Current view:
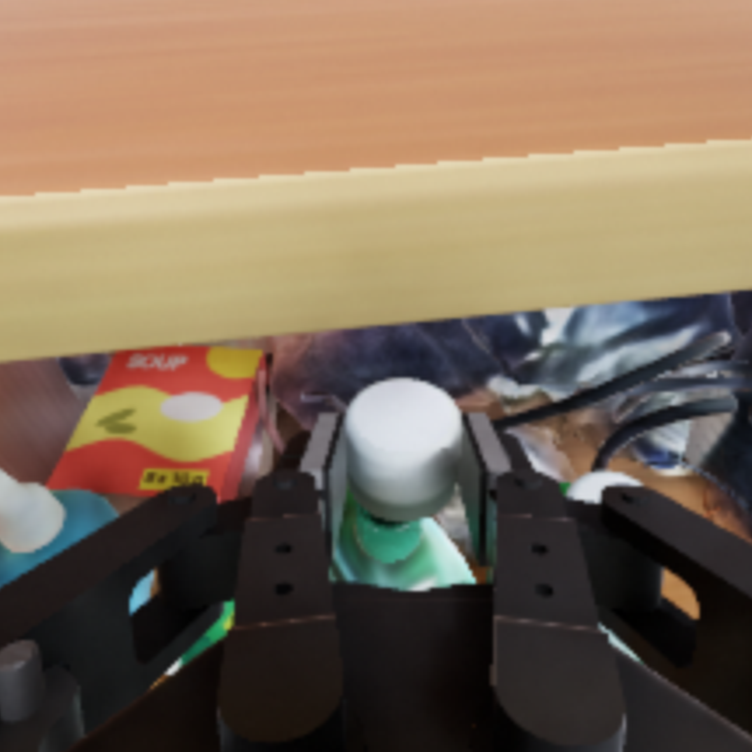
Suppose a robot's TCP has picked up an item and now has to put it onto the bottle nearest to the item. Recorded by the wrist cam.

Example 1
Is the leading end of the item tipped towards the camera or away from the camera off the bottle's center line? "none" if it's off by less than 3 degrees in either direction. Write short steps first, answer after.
Leading end at [402, 473]
20 mm back along its center line: [402, 424]
If it were straight, that would be at [403, 433]
The difference has a component of 9.0 px away from the camera
At about 3.23 px/mm, that's 9.0 / 3.23 = 2.8 mm
Its tail end leans asin(2.8 / 20) = 8° that way, so its leading end points towards the camera
Answer: towards

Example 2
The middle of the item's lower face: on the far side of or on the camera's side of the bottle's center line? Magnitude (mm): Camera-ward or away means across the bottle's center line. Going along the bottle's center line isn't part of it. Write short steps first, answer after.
Leading end at [402, 473], bottle at [388, 500]
Gap along the axis ≈ 29.2 mm
Pushed straight on, it lands at [401, 521]
Its miss has a component of 20.9 px towards the camera
Scale that way ≈ 2.91 px/mm
Offset = 20.9 / 2.91 = 7.2 mm
Answer: camera's side, 7.2 mm

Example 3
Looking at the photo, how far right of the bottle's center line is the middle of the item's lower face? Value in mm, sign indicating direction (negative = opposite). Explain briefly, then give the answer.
Leading end at [402, 473], bottle at [388, 500]
Gap along the axis ≈ 29.2 mm
Pushed straight on, it lands at [401, 521]
Its miss has a component of 12.6 px right
Scale that way ≈ 3.11 px/mm
Offset = 12.6 / 3.11 = 4.1 mm
Answer: 4.1

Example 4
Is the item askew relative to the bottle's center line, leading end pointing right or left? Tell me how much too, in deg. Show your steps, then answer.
Leading end at [402, 473]
20 mm back along its center line: [402, 424]
If it were straight, that would be at [403, 433]
The difference has a component of 0.5 px left
At about 3.87 px/mm, that's 0.5 / 3.87 = 0.1 mm
Its tail end leans asin(0.1 / 20) = 0° that way
Answer: 0 degrees
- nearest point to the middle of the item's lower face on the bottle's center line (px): [388, 451]
